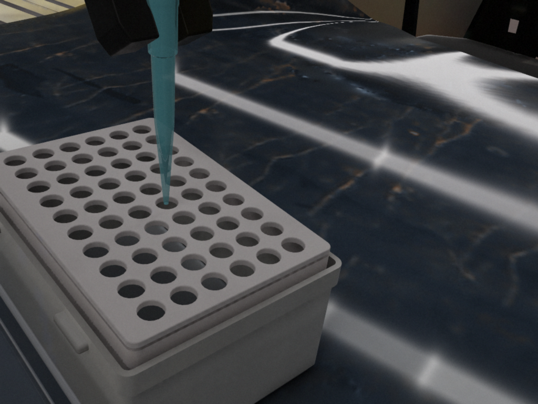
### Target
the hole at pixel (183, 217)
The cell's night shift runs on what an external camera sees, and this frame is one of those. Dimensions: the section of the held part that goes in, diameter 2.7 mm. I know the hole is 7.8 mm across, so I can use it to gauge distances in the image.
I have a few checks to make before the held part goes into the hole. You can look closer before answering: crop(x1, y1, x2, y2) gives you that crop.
crop(100, 120, 220, 240)
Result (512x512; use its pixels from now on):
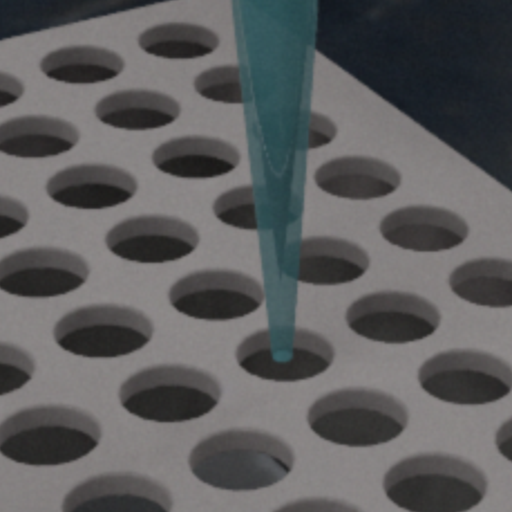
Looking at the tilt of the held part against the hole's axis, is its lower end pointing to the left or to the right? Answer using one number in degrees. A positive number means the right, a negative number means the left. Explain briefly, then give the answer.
Lower end at [282, 356]
20 mm back along its center line: [278, 138]
If it were straight, that would be at [284, 133]
The difference has a component of 6.1 px to the left
At about 13.56 px/mm, that's 6.1 / 13.56 = 0.4 mm
Its top leans asin(0.4 / 20) = 1° that way, so its lower end points to the right
Final answer: 1
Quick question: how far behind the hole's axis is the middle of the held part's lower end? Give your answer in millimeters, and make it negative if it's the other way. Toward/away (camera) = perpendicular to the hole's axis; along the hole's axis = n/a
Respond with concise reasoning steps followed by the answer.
Lower end at [282, 356], hole at [357, 416]
Gap along the axis ≈ 2.5 mm
Pushed straight in, it lands at [282, 382]
Its miss has a component of 32.1 px away from the viewer
Scale that way ≈ 7.19 px/mm
Offset = 32.1 / 7.19 = 4.5 mm
Final answer: 4.5
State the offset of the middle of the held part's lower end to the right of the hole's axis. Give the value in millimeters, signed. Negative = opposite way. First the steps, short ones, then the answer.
Lower end at [282, 356], hole at [357, 416]
Gap along the axis ≈ 2.5 mm
Pushed straight in, it lands at [282, 382]
Its miss has a component of 76.2 px to the left
Scale that way ≈ 12.75 px/mm
Offset = 76.2 / 12.75 = 6.0 mm
Final answer: -6.0
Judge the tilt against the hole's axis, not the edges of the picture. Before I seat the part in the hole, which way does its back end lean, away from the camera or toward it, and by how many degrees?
Toward the camera, by 2 degrees.
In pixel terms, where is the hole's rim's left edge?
[307, 415]
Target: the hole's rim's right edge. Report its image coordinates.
[407, 417]
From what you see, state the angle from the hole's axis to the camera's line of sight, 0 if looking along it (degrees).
55°
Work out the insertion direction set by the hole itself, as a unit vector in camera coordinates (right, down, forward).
[-0.11, 0.83, 0.54]
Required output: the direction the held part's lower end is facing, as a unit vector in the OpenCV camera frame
[-0.09, 0.81, 0.58]
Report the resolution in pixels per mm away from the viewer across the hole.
7.3
